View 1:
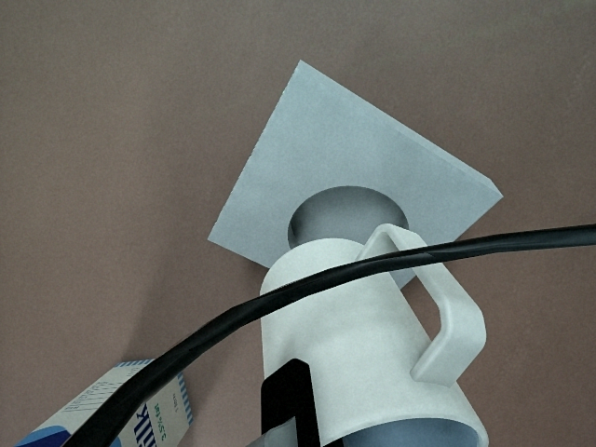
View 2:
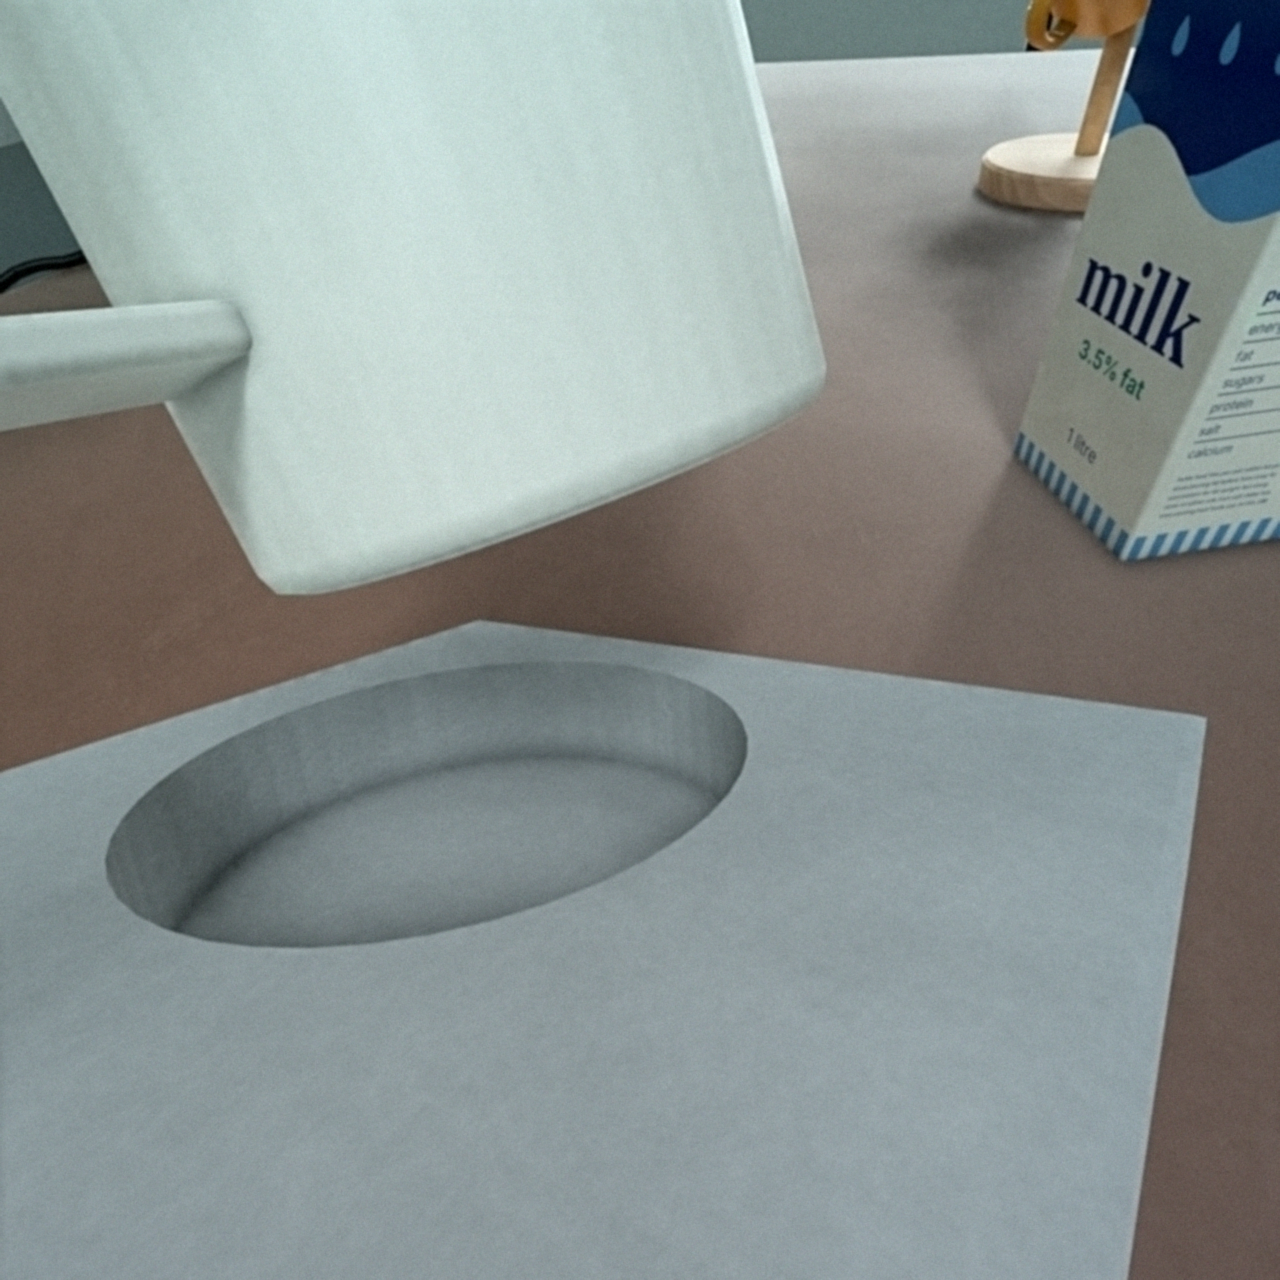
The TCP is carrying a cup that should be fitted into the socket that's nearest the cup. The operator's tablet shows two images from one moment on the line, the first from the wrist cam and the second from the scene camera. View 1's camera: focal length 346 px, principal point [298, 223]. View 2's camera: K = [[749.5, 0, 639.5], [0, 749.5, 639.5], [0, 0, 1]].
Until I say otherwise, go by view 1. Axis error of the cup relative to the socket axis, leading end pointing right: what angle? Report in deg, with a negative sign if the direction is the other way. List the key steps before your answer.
Leading end at [323, 289]
50 mm back along its center line: [345, 357]
If it were straight, that would be at [320, 362]
The difference has a component of 24.3 px right
At about 2.02 px/mm, that's 24.3 / 2.02 = 12.0 mm
Its rear end leans asin(12.0 / 50) = 14° that way, so its leading end points left
So: -14
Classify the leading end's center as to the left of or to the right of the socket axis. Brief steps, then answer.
Leading end at [323, 289], socket at [347, 238]
Gap along the axis ≈ 32.9 mm
Pushed straight in, it lands at [324, 254]
Its miss has a component of 22.4 px left
Scale that way ≈ 1.48 px/mm
Offset = 22.4 / 1.48 = 15.1 mm
So: Left
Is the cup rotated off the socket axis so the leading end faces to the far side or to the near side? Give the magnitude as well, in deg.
Far side, 3 deg
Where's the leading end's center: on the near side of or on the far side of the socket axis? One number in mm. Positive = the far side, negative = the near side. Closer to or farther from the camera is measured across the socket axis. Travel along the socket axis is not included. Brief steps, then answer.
View 1: leading end at [323, 289], socket at [347, 238]
View 2: leading end at [554, 491], socket at [453, 752]
Let g be the gap along the axis, d the offset away from view 1's camera, and s the offset to the right in view 1
s ≈ -15.2 mm
In view 1 it looks 30.7 mm out along the axis: 0.61 g + 0.79 d + 0.04 s = 30.7
In view 2 it looks 33.3 mm out along the axis: 0.93 g + 0.35 d + 0.14 s = 33.3
Solving: g = 32.7 mm, d = 14.4 mm
So: 14.4
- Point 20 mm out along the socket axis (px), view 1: [348, 258]
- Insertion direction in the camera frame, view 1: [0.09, -0.58, 0.81]
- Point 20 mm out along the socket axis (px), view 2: [429, 611]
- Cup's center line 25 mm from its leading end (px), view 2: [485, 309]
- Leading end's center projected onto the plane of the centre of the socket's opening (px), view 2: [579, 708]
